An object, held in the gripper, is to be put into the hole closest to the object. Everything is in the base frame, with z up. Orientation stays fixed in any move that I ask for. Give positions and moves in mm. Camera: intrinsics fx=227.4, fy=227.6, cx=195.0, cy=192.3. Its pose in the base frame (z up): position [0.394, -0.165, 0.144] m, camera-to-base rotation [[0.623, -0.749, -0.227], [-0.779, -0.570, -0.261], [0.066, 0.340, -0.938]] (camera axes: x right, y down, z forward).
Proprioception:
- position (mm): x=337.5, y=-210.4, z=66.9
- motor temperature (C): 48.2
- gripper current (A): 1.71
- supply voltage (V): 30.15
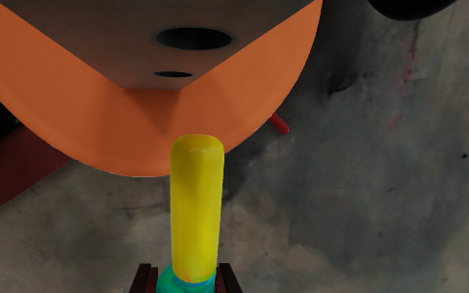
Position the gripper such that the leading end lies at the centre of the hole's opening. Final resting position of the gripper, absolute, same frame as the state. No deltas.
x=355.5, y=-195.1, z=63.2
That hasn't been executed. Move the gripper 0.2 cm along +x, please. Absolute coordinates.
x=339.5, y=-210.4, z=66.9
